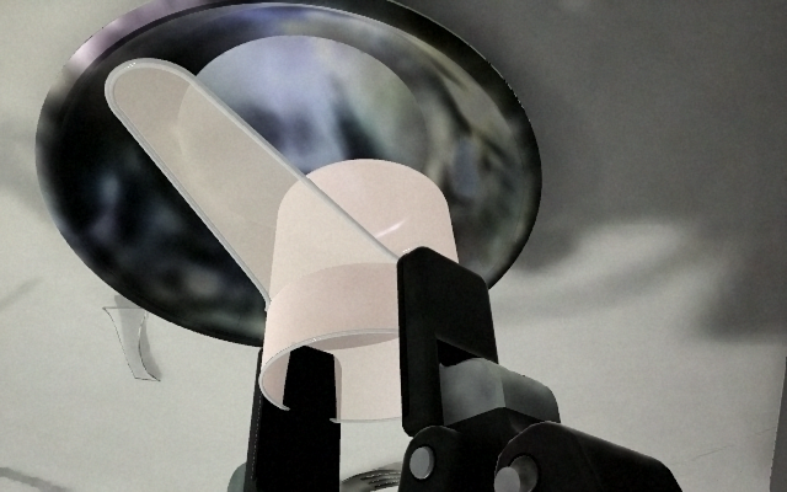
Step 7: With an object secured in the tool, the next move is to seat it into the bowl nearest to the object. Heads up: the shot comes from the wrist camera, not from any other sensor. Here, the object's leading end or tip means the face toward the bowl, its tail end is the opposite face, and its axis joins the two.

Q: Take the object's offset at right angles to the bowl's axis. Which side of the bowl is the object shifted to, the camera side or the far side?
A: The camera side, 7.0 mm.

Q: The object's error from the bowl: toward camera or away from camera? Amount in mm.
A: Toward camera, 7.0 mm.

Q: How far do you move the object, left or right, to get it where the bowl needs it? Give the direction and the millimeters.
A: 17.3 mm left

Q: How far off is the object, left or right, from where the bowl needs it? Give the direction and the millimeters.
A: 17.3 mm right

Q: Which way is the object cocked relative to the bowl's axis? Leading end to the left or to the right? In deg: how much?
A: 2° left

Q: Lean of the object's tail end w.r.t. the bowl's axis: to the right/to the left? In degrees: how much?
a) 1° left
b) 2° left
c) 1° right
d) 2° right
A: d

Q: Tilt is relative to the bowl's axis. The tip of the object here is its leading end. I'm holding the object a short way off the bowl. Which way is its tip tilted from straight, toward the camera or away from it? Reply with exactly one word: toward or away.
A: toward
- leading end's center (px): [363, 212]
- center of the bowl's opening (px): [298, 216]
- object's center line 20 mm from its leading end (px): [366, 276]
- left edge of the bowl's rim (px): [64, 205]
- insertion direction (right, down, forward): [-0.04, -0.74, 0.67]
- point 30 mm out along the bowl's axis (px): [290, 304]
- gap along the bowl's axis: 4.5 mm
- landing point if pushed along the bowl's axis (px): [363, 200]
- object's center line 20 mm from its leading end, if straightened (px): [364, 270]
